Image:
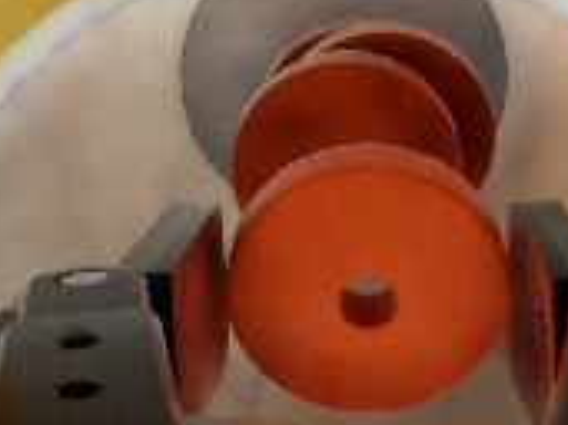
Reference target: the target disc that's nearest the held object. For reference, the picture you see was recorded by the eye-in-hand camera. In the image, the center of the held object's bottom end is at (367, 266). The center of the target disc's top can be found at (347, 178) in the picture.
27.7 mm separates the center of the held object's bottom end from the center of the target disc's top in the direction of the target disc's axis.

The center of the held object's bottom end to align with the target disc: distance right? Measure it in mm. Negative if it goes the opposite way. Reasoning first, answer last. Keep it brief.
Leading end at (367, 266), target disc at (347, 178)
Gap along the axis ≈ 27.7 mm
Pushed straight on, it lands at (366, 188)
Its miss has a component of 19.6 px right
Scale that way ≈ 6.27 px/mm
Offset = 19.6 / 6.27 = 3.1 mm
Final answer: -3.1
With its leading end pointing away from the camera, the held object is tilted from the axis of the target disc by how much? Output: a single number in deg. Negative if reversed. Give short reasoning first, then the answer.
If it were straight, the held object would be seen about 26° from end-on
It's seen about 30° from end-on
Its back end leans 30 - 26 = 4° away from the camera, so its leading end points toward the camera
Final answer: -4
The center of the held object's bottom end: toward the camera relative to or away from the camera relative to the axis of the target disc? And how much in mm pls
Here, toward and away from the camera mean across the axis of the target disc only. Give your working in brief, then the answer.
Leading end at (367, 266), target disc at (347, 178)
Gap along the axis ≈ 27.7 mm
Pushed straight on, it lands at (366, 188)
Its miss has a component of 10.6 px away from the camera
Scale that way ≈ 5.81 px/mm
Offset = 10.6 / 5.81 = 1.8 mm
Final answer: away, 1.8 mm
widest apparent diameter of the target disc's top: 230 px
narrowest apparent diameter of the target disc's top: 212 px
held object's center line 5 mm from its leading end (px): (367, 284)
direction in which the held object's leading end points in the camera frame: [0.09, -0.52, 0.85]
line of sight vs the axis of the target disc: 22 degrees
